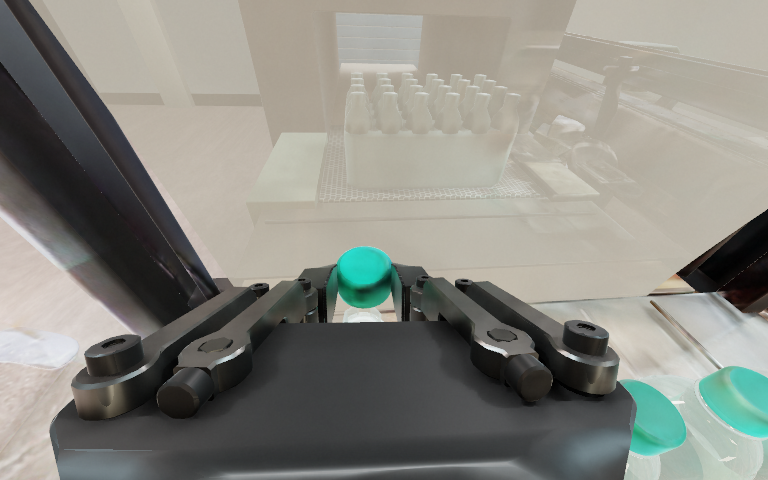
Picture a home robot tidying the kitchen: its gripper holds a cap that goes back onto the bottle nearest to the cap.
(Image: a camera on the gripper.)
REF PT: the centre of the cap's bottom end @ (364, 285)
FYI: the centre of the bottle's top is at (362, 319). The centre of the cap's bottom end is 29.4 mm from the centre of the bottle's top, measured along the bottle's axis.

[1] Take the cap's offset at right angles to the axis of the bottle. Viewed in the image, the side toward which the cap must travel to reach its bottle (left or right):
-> Left

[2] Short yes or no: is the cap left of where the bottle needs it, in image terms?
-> No
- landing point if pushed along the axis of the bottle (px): (365, 315)
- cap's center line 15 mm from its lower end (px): (364, 268)
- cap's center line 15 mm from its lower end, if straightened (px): (364, 267)

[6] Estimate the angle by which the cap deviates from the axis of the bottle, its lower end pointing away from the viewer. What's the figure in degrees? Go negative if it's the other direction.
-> 2

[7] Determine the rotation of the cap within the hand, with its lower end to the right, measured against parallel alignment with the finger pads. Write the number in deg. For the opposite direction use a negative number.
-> 0
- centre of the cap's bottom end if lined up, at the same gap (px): (361, 289)
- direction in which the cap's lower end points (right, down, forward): [-0.04, 0.73, 0.68]

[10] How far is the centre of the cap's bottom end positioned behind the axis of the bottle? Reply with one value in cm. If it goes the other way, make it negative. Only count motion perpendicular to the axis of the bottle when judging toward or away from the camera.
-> 0.3

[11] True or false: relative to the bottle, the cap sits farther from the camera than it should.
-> True
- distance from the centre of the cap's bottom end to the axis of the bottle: 0.3 cm
